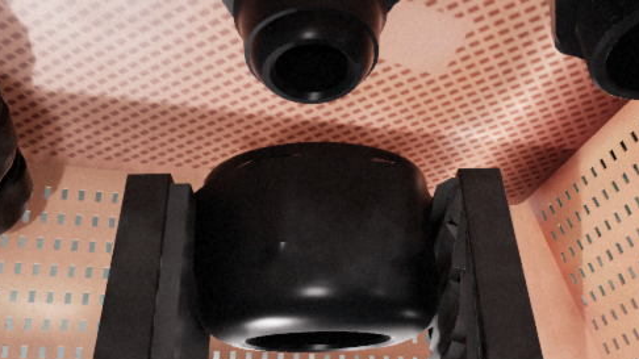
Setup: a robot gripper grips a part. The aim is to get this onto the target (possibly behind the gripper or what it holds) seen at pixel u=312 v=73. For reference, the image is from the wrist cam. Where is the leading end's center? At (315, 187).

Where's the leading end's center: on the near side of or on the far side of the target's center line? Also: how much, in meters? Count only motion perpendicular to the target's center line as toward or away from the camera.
near side, 0.004 m
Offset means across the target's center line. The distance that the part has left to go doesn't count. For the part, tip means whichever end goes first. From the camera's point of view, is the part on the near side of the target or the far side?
The near side.
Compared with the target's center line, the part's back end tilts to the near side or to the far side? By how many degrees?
far side, 8.9°
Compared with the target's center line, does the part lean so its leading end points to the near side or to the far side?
near side
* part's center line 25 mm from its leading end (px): (318, 333)
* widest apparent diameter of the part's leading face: 222 px
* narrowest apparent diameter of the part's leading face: 81 px
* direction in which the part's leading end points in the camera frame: [-0.03, -0.94, 0.35]
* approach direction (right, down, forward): [-0.04, -0.87, 0.49]
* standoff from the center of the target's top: 0.028 m
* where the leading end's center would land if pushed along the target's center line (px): (311, 61)
